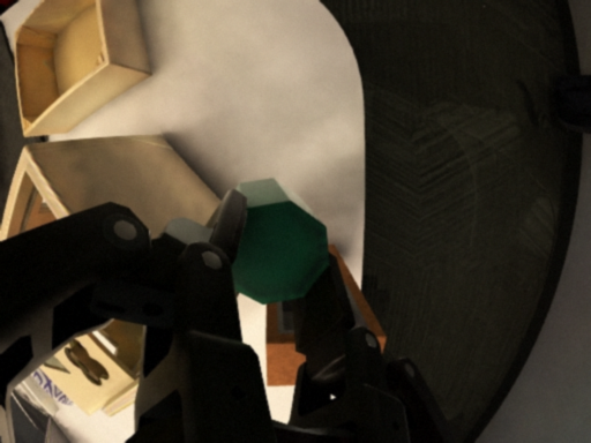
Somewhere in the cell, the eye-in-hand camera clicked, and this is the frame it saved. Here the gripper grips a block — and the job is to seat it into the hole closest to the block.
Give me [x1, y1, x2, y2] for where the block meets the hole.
[130, 133, 440, 443]
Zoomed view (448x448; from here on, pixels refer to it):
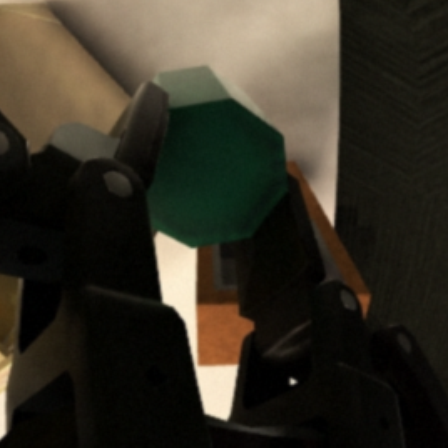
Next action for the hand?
Tilt the block's rear end 7 deg right and 5 deg away from the camera, pivoting on its leading end. Turn it 7 deg clockwise, as seen from its rear end. Move the block 20.8 mm right and 21.5 mm away from the camera. Then push it straight in.
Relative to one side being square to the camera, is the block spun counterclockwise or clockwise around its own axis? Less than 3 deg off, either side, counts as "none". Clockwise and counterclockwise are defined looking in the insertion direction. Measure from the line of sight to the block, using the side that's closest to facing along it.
Counterclockwise
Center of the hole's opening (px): x=271, y=250
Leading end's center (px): x=210, y=205
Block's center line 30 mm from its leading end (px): x=196, y=109
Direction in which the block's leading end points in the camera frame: [0.10, 0.93, 0.36]
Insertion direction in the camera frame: [-0.04, 0.96, 0.28]
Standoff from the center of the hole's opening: 29.0 mm
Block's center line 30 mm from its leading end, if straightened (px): x=212, y=106
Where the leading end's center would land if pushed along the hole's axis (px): x=210, y=282
